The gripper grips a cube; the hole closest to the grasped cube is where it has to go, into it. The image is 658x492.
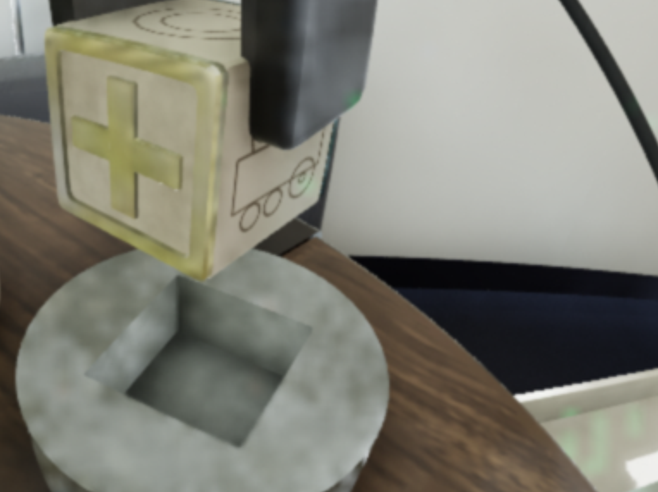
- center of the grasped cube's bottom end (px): (193, 201)
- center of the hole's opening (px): (204, 349)
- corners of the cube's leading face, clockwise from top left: (57, 208), (187, 144), (322, 200), (204, 286)
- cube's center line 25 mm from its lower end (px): (202, 49)
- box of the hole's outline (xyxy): [82, 274, 314, 449]
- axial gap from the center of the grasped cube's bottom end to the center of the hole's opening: 31.8 mm
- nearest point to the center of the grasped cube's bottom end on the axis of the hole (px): (212, 207)
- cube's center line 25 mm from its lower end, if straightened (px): (199, 49)
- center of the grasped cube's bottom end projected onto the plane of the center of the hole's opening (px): (189, 342)
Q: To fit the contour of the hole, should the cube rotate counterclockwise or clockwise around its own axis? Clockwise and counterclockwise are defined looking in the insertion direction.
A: counterclockwise
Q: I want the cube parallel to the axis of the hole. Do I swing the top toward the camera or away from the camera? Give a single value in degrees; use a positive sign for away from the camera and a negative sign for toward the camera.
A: 0
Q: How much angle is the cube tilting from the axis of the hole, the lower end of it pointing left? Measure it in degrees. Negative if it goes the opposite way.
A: +1
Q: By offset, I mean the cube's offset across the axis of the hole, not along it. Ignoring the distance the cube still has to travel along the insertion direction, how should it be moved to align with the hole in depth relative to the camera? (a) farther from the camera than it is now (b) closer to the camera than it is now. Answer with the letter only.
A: b
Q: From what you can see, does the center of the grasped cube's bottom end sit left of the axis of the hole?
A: yes
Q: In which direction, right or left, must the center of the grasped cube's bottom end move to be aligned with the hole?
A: right
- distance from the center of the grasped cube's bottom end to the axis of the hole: 3.4 mm
